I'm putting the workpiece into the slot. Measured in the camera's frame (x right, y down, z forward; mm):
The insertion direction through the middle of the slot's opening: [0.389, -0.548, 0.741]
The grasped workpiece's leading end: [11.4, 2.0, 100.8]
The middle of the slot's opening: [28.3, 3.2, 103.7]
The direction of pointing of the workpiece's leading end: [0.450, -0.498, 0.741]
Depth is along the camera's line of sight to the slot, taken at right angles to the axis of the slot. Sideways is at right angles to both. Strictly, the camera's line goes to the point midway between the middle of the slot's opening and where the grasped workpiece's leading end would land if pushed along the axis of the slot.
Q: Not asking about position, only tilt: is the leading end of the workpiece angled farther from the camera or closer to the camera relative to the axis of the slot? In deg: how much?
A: Farther, 1°

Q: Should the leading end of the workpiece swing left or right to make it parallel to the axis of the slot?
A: Left

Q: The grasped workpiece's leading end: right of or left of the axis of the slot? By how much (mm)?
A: Left, 15 mm
